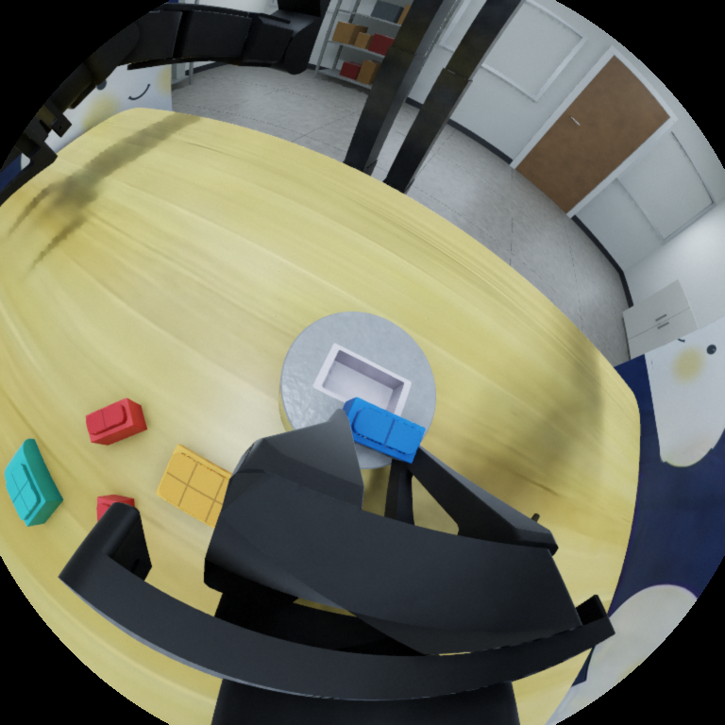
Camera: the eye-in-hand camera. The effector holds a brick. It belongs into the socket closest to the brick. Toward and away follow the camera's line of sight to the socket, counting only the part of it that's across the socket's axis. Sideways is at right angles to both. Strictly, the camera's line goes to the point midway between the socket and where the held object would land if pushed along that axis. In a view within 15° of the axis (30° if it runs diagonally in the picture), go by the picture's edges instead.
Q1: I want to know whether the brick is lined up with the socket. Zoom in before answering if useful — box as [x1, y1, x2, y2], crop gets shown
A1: [210, 320, 500, 610]
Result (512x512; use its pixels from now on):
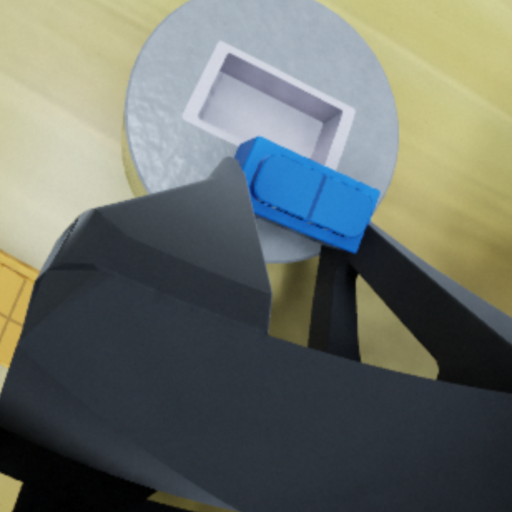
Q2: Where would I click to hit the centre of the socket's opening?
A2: [274, 114]
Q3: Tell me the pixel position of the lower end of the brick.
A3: [284, 196]
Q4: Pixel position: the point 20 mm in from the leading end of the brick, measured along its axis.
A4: [310, 197]
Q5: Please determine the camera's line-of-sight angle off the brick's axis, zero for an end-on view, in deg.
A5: 16°
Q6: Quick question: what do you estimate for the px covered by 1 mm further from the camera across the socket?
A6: 3.4
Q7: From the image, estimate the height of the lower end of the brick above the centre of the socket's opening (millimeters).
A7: 3.9 mm
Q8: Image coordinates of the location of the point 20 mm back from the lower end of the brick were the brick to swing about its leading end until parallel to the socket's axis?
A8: [315, 185]
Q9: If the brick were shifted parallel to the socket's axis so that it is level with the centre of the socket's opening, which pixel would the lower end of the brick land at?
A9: [279, 197]
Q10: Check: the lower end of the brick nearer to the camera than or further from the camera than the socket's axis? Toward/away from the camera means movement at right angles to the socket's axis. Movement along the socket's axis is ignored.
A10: Nearer
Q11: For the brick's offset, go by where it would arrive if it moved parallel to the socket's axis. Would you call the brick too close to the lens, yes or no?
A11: Yes
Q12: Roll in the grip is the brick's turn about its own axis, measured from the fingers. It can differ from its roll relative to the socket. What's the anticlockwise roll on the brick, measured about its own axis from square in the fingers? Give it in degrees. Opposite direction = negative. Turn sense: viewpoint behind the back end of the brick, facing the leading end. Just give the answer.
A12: 0
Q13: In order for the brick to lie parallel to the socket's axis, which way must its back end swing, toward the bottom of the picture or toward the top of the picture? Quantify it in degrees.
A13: Up, 4°
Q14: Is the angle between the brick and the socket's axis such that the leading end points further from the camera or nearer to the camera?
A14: Further
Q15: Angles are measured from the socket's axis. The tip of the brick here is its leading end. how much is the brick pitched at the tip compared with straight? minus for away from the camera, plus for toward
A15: -6°
